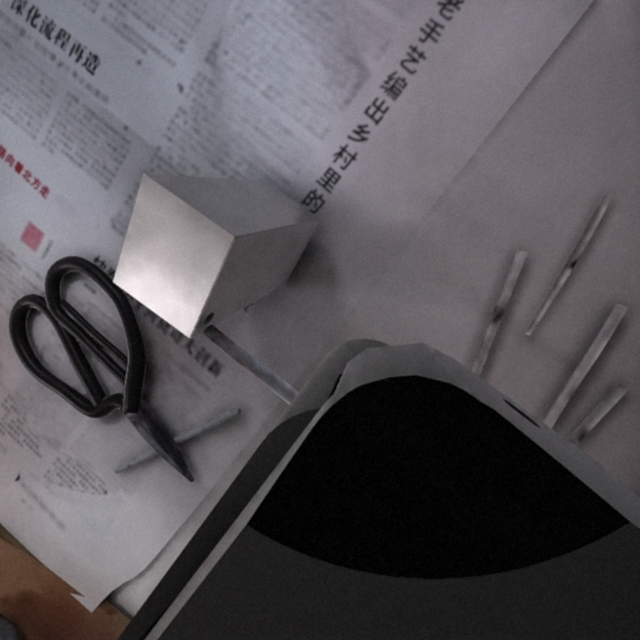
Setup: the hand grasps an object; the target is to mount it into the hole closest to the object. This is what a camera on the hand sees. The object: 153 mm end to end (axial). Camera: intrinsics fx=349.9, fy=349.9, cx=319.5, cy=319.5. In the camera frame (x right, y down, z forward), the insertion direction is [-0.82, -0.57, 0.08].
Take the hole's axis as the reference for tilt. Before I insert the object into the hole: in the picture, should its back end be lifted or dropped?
Lifted
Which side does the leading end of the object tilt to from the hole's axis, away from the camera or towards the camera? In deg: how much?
3 degrees away
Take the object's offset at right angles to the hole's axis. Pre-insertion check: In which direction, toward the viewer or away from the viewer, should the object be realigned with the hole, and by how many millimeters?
Toward the viewer, 2.5 mm
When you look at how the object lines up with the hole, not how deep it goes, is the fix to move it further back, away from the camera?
No
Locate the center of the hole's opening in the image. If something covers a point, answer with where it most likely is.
(208, 318)
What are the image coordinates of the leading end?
(207, 329)
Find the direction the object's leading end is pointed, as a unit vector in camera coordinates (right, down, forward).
[-0.80, -0.59, 0.13]
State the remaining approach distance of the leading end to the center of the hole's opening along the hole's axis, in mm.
1.3 mm
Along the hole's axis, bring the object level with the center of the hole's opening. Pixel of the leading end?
(204, 327)
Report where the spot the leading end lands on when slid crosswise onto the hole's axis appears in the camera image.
(211, 320)
